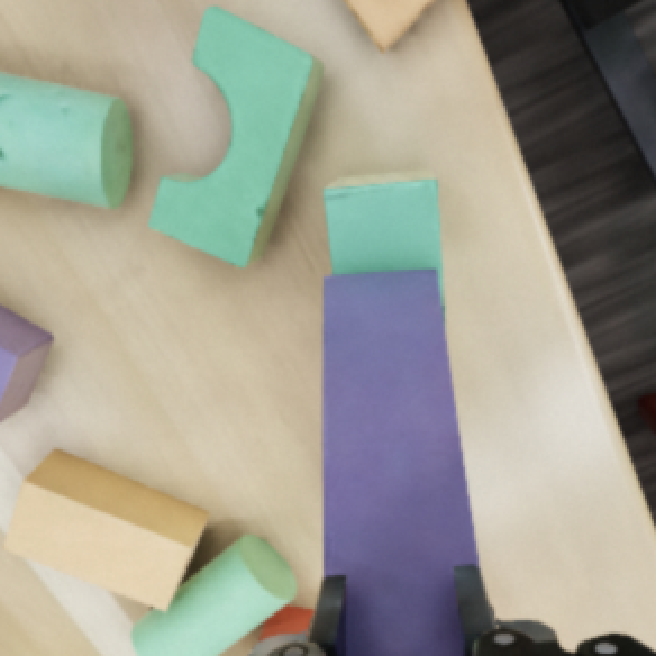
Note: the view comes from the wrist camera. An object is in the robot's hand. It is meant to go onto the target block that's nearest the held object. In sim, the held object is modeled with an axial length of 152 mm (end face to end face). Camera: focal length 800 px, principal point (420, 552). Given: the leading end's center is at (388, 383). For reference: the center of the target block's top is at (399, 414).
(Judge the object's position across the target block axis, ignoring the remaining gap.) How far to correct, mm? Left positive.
-4.2 mm

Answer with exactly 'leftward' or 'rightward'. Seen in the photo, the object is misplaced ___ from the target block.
leftward

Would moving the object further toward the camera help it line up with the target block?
No

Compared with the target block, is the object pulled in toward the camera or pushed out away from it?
Pulled in

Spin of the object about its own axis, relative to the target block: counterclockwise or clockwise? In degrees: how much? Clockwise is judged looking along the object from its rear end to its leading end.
clockwise, 1°

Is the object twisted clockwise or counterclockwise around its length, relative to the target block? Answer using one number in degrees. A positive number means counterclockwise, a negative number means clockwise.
-1

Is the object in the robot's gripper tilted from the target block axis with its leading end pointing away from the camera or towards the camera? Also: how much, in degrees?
0°

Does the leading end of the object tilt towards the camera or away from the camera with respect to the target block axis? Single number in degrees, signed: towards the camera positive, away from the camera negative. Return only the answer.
0

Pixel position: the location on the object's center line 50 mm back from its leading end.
(385, 430)

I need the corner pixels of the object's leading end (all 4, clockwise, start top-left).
(323, 274), (437, 267), (446, 479), (345, 485)

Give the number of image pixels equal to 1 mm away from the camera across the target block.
2.7

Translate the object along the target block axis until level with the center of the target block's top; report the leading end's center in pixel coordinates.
(388, 381)
